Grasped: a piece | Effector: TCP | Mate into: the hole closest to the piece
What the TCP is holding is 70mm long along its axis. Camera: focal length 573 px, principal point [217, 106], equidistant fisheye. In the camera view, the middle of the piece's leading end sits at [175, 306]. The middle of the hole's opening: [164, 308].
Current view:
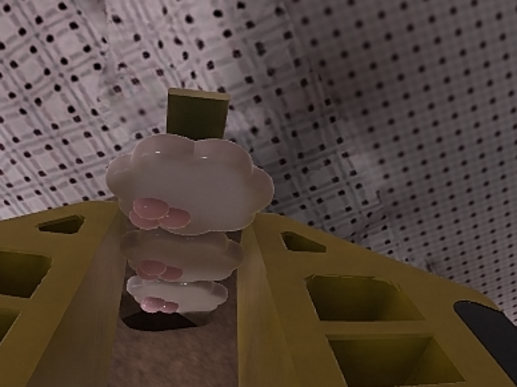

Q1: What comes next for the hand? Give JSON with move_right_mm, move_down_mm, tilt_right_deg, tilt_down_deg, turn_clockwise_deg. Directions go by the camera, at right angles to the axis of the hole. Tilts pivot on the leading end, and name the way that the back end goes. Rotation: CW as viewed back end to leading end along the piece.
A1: {"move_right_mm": -2.2, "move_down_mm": 0.0, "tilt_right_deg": 1, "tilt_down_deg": 5, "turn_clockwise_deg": 0}
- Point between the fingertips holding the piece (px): [183, 234]
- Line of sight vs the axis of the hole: 10 deg
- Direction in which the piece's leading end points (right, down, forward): [-0.10, 0.57, 0.82]
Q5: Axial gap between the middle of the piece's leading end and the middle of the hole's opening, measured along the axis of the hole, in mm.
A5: Hard to tell when looking along the axis: probably 0 to 6 mm. A side view would help.
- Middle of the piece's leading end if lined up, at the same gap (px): [164, 306]
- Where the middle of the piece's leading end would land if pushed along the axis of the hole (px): [174, 309]
